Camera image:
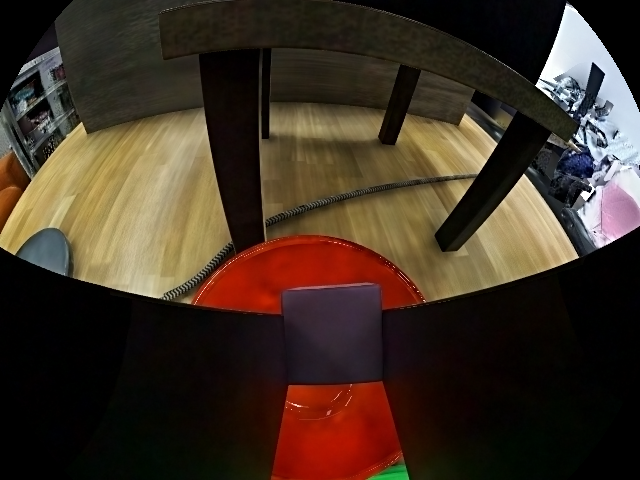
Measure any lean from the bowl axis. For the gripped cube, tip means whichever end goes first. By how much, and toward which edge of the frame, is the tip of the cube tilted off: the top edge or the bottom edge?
26° toward the top edge
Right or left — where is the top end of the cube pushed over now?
It is pushed over to the left.
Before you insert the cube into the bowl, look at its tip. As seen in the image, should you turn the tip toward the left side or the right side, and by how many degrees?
The left side, 11 degrees
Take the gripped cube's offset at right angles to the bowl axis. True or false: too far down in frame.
False
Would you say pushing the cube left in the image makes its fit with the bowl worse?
No
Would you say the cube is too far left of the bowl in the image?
No
